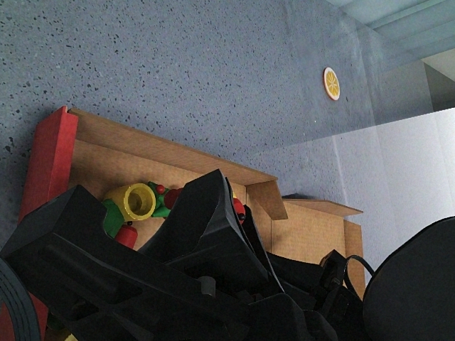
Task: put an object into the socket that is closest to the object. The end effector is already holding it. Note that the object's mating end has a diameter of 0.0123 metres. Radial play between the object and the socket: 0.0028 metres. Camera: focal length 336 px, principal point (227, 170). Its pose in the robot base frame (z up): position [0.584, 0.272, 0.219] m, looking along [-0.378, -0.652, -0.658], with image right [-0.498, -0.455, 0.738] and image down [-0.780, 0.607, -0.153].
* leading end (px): (171, 199)
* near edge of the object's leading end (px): (162, 200)
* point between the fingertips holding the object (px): (219, 195)
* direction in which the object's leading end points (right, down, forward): [-0.70, -0.09, 0.71]
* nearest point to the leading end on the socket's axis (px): (171, 196)
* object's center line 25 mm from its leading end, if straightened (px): (200, 194)

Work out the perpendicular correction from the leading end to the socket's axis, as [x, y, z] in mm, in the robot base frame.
[0.9, -1.5, 0.0]

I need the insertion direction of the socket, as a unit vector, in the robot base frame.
[0.00, 0.00, -1.00]

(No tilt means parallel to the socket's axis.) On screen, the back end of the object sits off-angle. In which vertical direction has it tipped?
Down

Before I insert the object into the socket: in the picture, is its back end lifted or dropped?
Dropped

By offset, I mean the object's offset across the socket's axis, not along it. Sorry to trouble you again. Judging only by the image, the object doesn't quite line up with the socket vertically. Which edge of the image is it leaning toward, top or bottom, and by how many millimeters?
Bottom, 1.6 mm

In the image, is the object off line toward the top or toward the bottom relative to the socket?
Toward the bottom

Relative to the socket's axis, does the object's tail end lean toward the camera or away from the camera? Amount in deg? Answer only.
5 degrees toward

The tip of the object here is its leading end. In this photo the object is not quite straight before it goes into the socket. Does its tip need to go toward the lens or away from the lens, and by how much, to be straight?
Toward the lens, 5°

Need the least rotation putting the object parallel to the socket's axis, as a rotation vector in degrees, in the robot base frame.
[11, 8, 0]

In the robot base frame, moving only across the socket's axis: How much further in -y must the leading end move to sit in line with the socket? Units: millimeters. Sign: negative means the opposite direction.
1.5
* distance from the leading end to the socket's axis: 1.8 mm
